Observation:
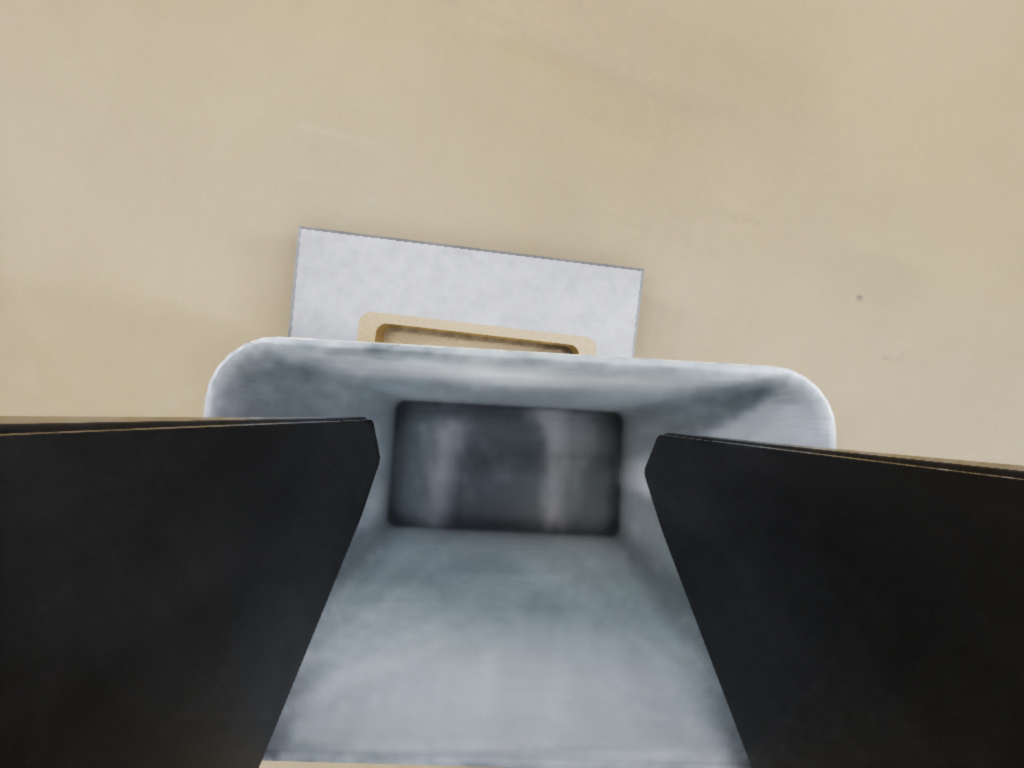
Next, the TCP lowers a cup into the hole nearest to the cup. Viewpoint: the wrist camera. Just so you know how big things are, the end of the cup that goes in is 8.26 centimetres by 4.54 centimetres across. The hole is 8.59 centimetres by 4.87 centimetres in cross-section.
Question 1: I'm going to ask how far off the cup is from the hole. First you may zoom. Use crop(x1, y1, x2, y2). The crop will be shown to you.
crop(240, 168, 840, 768)
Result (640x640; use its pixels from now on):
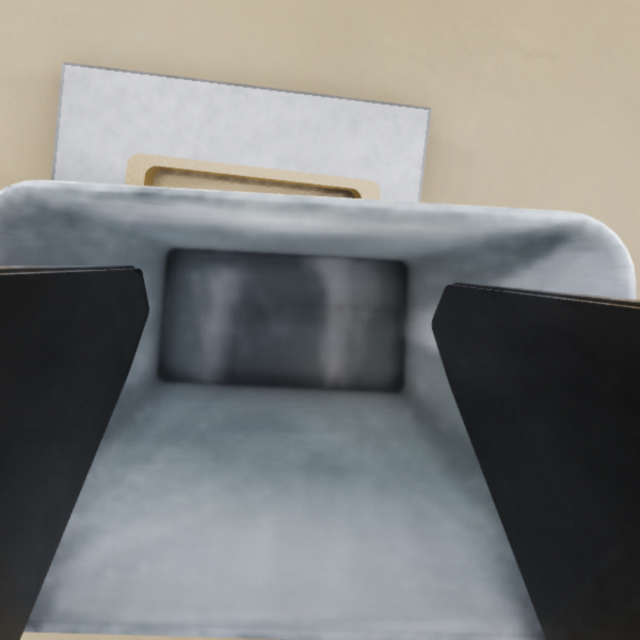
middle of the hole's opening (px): (248,238)
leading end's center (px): (284,319)
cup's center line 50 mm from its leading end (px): (289,347)
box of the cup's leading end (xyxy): [156, 247, 406, 392]
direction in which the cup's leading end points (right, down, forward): [-0.04, 0.07, 1.00]
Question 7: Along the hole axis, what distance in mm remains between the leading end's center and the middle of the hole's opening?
Hard to tell when looking along the axis: about 21 to 40 mm. A side view would help.
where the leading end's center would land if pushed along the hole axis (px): (282,303)
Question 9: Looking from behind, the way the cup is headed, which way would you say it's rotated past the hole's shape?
Counterclockwise.
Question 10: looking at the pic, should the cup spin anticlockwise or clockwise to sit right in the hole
clockwise
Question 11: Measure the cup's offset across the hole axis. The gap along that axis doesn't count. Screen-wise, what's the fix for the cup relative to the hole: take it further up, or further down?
Take it further up on the screen.
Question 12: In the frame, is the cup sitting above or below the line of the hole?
Below
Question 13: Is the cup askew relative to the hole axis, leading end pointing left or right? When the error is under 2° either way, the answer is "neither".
neither
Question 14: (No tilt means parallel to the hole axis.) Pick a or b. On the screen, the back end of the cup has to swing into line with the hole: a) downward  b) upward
a
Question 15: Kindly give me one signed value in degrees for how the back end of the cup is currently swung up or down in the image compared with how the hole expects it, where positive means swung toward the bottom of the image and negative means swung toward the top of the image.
-6.3°
